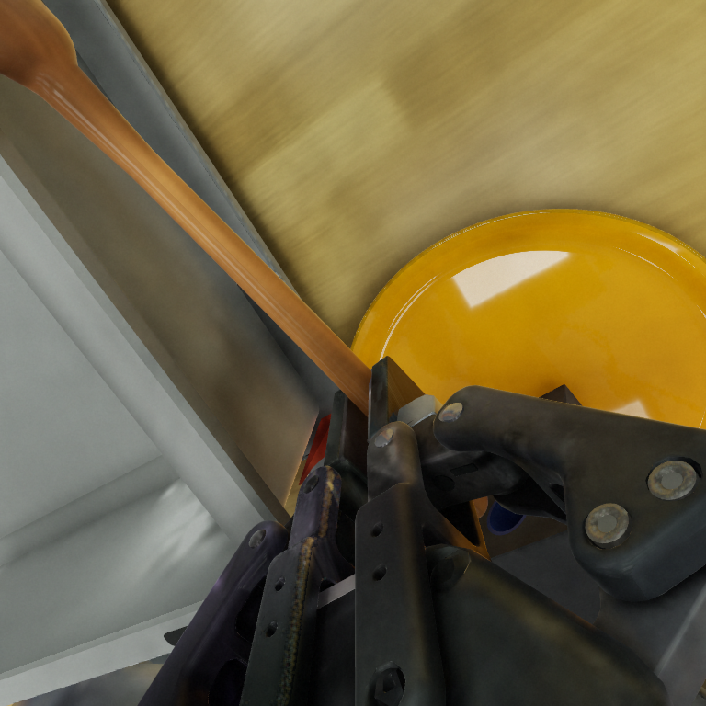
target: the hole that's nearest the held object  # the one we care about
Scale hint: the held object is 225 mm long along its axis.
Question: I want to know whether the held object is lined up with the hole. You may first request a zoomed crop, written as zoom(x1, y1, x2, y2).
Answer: zoom(400, 470, 590, 660)
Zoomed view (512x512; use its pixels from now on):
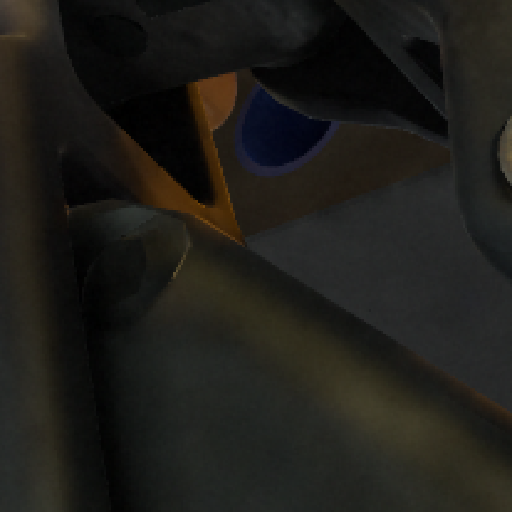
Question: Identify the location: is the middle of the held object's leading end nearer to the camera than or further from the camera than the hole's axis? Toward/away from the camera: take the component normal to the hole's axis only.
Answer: Nearer
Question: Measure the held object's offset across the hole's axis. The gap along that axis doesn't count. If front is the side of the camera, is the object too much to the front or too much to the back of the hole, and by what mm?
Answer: Too much to the front, 11.8 mm.
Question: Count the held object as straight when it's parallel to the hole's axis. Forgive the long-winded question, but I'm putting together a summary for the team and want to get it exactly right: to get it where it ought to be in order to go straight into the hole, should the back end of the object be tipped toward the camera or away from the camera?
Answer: Away
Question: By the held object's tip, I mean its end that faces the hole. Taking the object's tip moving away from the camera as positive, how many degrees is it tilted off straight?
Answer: 10°
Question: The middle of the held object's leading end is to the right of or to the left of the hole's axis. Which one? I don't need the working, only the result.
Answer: Left
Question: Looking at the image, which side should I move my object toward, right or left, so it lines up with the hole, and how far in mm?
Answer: Right, 6.7 mm
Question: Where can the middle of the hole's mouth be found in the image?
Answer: (290, 110)
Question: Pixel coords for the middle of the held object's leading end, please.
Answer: (218, 105)
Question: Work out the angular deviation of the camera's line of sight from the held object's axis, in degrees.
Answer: 50°
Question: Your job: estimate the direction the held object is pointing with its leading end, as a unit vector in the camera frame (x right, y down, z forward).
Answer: [0.65, 0.68, 0.34]
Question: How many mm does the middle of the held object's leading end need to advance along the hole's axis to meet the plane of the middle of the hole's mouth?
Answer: 14.6 mm
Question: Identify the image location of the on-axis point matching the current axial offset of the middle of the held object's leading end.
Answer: (224, 35)
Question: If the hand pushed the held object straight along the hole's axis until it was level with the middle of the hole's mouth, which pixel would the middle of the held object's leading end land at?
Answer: (288, 184)
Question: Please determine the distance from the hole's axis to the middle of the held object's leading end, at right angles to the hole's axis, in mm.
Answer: 13.5 mm
